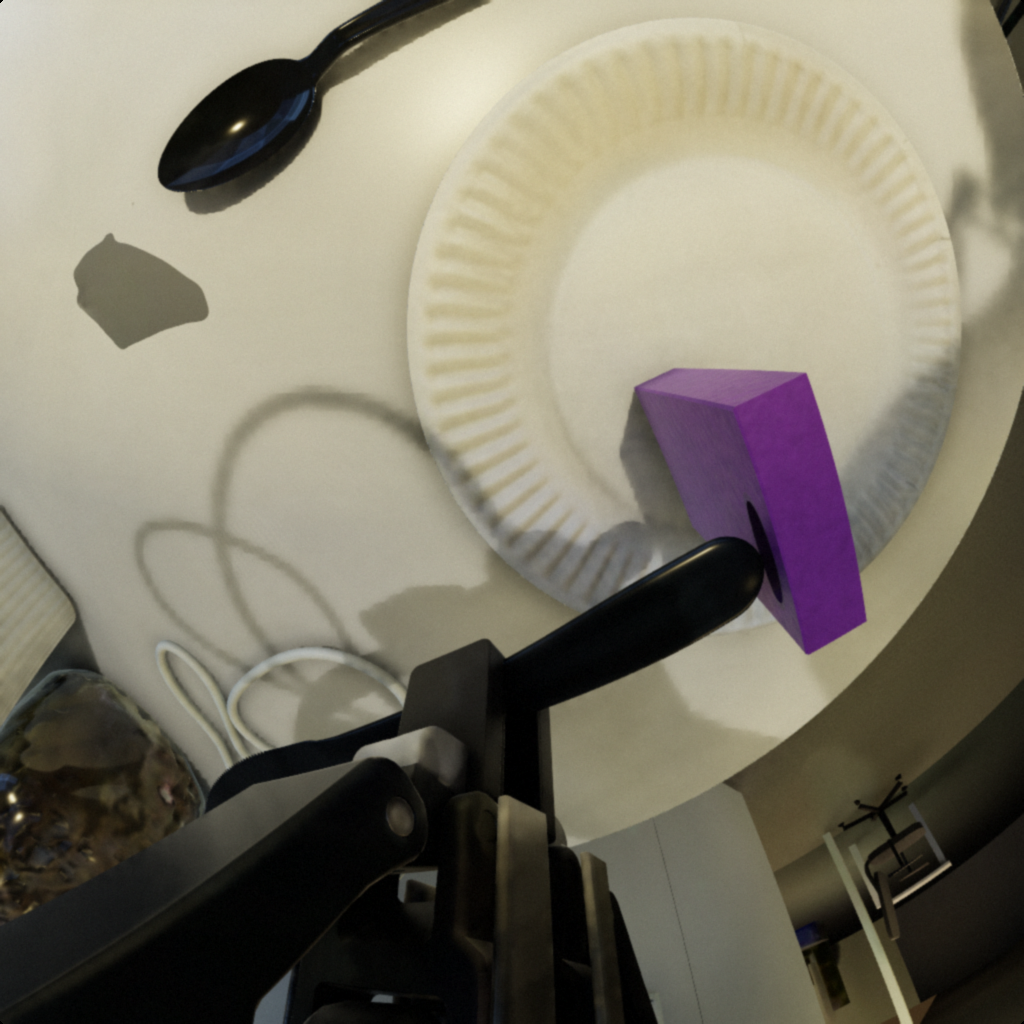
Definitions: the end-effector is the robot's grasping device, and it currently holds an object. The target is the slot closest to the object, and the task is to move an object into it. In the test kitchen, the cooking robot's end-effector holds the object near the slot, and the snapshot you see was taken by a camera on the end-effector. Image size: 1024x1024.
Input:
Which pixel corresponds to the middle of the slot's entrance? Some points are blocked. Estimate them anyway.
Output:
(765, 554)
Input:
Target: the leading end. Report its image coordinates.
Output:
(760, 557)
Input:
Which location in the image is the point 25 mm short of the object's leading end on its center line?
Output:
(658, 617)
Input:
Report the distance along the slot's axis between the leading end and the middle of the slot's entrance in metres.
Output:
0.001 m
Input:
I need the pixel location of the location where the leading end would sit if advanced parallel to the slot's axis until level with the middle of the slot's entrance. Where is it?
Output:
(764, 555)
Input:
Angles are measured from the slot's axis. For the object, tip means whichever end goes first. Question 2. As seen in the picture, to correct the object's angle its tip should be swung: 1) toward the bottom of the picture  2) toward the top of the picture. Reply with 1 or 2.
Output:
1
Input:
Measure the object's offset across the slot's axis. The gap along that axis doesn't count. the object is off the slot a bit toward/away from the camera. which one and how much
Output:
away, 2 mm
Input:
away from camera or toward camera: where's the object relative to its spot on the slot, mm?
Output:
away from camera, 2 mm
